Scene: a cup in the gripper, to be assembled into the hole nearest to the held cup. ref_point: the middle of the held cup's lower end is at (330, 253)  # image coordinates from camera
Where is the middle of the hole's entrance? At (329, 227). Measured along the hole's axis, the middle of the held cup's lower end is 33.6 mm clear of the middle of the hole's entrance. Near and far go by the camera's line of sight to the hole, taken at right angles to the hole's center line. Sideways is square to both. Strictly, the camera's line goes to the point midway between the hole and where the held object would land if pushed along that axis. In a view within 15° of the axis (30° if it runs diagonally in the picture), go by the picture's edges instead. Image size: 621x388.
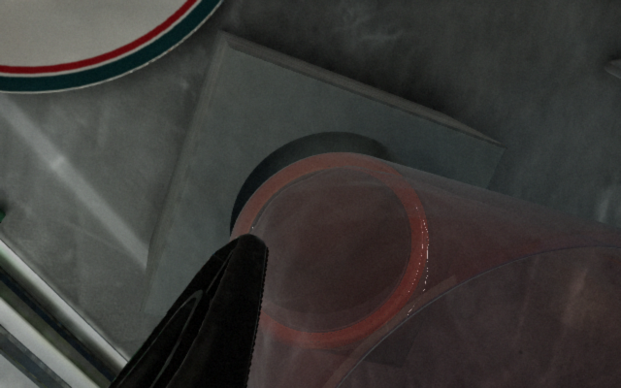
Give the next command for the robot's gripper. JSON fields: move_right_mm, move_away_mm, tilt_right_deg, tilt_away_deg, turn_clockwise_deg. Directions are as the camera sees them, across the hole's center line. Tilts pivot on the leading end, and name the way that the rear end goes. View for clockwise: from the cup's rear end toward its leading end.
{"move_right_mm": 3.5, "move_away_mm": 9.7, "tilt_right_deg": -6, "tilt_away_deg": 1, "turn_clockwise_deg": 0}
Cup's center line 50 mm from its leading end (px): (403, 342)
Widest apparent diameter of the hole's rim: 197 px
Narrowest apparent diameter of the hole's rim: 175 px
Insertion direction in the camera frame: [-0.20, -0.34, 0.92]
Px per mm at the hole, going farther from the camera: 2.5
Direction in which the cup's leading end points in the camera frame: [-0.27, -0.28, 0.92]
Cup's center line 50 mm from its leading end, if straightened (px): (385, 357)
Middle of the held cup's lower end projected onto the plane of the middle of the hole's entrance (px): (308, 210)
